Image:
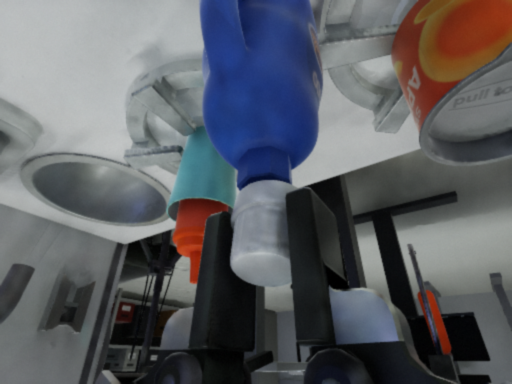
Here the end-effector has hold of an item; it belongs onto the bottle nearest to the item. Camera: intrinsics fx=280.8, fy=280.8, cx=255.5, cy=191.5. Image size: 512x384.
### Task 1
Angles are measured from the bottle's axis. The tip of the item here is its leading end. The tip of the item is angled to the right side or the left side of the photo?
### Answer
It is angled to the right side.

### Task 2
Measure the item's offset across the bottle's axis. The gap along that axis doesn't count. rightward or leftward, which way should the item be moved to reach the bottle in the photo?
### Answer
leftward

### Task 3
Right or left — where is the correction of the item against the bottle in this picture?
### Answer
Left

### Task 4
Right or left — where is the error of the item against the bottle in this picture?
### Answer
Right

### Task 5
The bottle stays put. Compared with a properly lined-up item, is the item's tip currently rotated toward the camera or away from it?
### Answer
The tip is rotated 16° away from the camera.

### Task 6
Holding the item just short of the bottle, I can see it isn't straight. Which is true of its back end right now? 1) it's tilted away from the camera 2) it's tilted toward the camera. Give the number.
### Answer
2

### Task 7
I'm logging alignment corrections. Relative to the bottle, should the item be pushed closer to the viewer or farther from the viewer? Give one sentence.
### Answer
It should be pushed farther from the viewer.

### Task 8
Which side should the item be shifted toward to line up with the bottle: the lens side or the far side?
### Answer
the far side

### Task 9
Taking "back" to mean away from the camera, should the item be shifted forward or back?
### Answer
back
